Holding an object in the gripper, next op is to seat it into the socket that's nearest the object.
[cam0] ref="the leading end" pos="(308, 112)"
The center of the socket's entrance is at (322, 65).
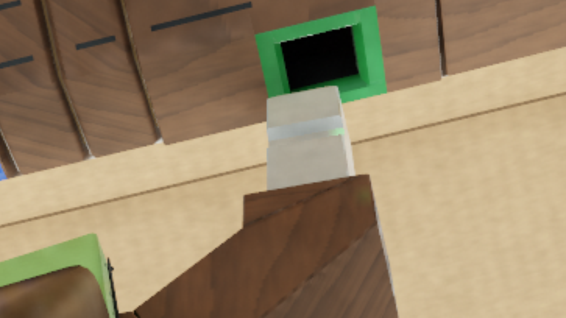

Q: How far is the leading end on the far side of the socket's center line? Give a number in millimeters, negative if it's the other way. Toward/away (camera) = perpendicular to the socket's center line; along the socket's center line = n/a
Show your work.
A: Leading end at (308, 112), socket at (322, 65)
Gap along the axis ≈ 8.1 mm
Pushed straight in, it lands at (298, 81)
Its miss has a component of 7.7 px farther from the camera
Scale that way ≈ 4.12 px/mm
Offset = 7.7 / 4.12 = 1.9 mm
Answer: 1.9
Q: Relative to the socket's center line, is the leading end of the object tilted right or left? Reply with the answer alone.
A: right
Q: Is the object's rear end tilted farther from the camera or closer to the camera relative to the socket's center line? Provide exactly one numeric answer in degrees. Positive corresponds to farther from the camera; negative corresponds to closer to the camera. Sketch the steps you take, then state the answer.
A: If it were straight, the object would be seen about 46° from end-on
It's seen about 29° from end-on
Its rear end leans 46 - 29 = 17° closer to the camera, so its leading end points farther from the camera
Answer: -17
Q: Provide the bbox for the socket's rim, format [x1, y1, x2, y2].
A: [277, 25, 365, 102]
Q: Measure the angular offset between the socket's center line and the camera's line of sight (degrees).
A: 44 deg
